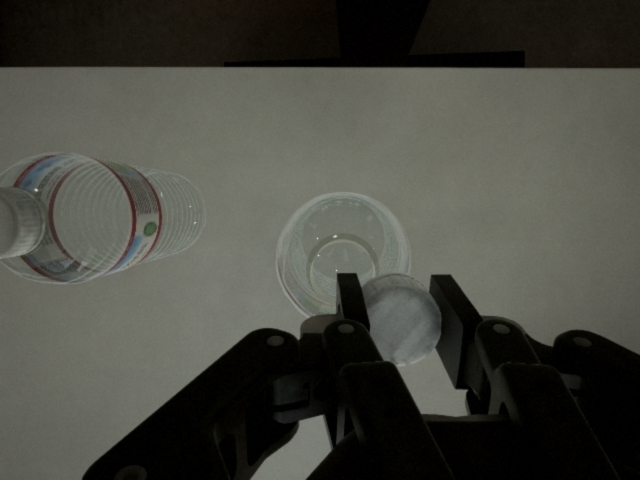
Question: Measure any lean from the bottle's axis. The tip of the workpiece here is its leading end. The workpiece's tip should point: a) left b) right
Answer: b
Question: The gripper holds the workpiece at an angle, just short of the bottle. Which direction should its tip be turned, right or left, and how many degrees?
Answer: Right, 4 degrees
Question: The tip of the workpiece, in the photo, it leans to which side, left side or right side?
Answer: left
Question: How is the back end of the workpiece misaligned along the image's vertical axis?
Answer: Tilted down
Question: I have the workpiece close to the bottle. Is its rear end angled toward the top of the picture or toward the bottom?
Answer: Bottom
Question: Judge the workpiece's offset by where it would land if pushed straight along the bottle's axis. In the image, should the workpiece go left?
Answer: Yes
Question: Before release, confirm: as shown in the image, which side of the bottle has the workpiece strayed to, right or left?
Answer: Right
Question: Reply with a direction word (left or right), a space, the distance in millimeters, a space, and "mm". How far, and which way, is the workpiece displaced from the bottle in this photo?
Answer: right 17.5 mm
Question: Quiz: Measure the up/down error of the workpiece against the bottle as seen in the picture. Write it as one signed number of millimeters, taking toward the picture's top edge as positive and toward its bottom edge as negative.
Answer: -11.0 mm
